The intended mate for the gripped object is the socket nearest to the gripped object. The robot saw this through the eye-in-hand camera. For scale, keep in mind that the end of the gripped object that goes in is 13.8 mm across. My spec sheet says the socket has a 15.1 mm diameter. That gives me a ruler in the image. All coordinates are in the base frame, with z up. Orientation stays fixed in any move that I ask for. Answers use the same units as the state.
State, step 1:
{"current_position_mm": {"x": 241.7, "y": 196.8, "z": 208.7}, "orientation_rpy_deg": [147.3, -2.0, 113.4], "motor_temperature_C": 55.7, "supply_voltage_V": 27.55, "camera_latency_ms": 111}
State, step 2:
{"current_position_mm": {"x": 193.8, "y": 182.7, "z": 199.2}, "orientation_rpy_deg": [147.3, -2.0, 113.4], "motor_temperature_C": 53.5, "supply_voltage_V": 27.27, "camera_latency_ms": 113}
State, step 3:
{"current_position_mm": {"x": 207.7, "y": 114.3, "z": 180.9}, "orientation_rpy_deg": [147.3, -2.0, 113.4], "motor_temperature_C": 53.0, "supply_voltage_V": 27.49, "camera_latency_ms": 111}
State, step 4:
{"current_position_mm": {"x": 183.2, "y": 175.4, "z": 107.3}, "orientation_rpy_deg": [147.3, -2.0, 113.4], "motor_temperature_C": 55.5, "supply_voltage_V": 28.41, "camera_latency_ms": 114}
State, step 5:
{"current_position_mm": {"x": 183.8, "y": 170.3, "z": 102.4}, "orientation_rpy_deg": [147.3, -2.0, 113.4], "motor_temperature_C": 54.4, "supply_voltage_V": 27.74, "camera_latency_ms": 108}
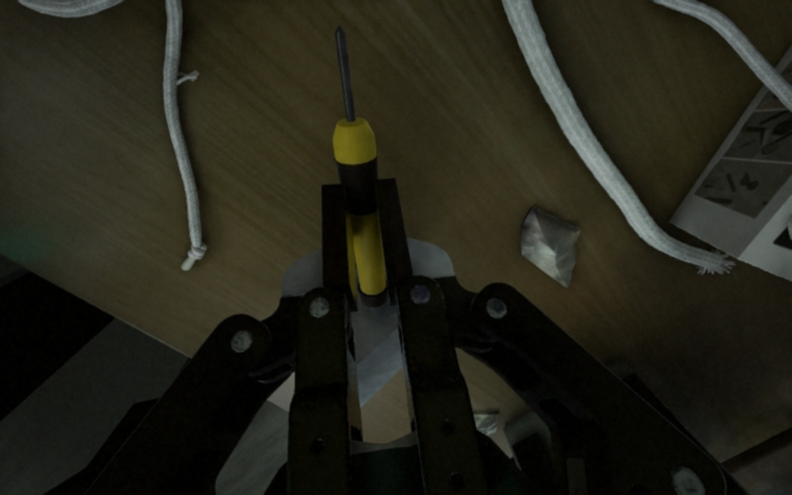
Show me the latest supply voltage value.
27.74 V
